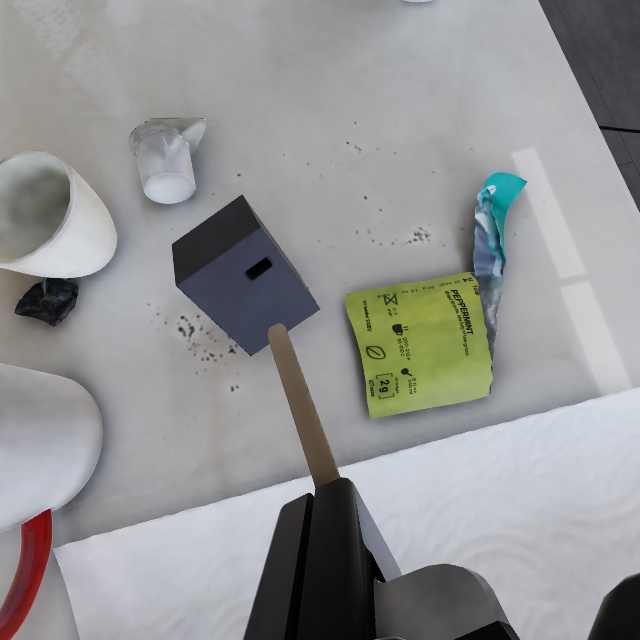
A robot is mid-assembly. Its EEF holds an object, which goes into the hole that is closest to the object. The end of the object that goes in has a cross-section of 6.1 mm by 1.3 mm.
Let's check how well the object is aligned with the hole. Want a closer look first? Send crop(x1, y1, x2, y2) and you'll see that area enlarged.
crop(180, 200, 390, 410)
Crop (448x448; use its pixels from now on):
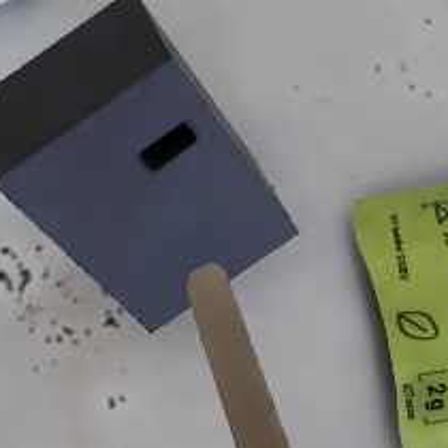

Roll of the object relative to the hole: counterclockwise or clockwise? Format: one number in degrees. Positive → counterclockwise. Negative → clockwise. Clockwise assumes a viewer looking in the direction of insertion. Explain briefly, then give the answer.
Across its leading end, its midline runs from (185,279) to (218,259)
Matched to the hole, that would run from (184,279) to (218,259)
So it's rolled about 0°
Answer: 0

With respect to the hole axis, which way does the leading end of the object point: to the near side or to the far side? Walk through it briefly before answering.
If it were straight, the object would be seen about 39° from end-on
It's seen about 50° from end-on
Its rear end leans 50 - 39 = 11° to the far side, so its leading end points to the near side
Answer: near side

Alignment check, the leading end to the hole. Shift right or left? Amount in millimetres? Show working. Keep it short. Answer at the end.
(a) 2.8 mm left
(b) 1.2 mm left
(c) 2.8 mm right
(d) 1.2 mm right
Leading end at (201,269), hole at (168,147)
Gap along the axis ≈ 32.7 mm
Pushed straight in, it lands at (152,152)
Its miss has a component of 17.1 px left
Scale that way ≈ 6.15 px/mm
Offset = 17.1 / 6.15 = 2.8 mm
Answer: c

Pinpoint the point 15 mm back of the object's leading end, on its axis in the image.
(231,359)

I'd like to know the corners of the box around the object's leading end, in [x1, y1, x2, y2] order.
[182, 257, 220, 281]

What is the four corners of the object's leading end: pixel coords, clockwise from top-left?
(182,277), (216,257), (220,261), (187,281)

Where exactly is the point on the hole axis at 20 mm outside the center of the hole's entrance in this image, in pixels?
(198,212)

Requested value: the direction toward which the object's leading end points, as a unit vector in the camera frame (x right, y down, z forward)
[-0.32, -0.71, 0.62]

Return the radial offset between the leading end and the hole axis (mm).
2.8
